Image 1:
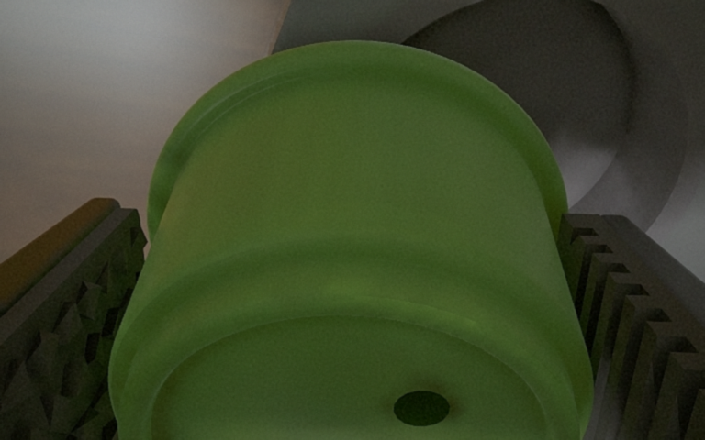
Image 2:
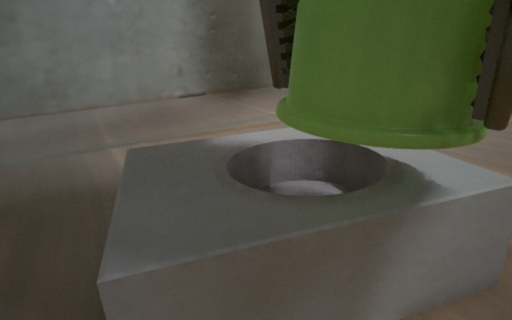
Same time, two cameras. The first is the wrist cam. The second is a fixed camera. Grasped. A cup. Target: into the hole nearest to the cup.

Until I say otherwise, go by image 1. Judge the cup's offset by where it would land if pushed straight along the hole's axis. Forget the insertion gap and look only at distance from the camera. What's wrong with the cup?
Too close to the camera.

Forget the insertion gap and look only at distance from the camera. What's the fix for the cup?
Move it away from the camera.

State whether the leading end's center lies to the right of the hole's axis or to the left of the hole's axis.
Left

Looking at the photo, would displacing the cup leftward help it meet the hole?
No

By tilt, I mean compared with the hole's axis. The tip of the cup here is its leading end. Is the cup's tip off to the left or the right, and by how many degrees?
The right, 4°

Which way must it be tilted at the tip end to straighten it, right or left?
left

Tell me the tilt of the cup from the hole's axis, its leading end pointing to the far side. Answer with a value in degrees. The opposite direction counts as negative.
-1

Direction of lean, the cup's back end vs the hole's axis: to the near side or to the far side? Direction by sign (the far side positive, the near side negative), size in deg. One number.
1
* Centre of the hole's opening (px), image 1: (508, 175)
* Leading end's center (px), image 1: (356, 237)
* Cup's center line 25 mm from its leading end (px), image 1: (349, 402)
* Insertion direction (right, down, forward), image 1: [-0.04, -0.54, 0.84]
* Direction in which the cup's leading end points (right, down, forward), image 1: [0.03, -0.57, 0.82]
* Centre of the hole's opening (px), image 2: (304, 160)
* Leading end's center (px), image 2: (371, 118)
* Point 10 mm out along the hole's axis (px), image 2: (304, 132)
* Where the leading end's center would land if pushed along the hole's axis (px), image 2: (366, 180)
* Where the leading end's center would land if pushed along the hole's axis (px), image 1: (350, 169)

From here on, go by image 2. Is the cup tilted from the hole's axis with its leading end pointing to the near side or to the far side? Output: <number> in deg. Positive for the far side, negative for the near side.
1
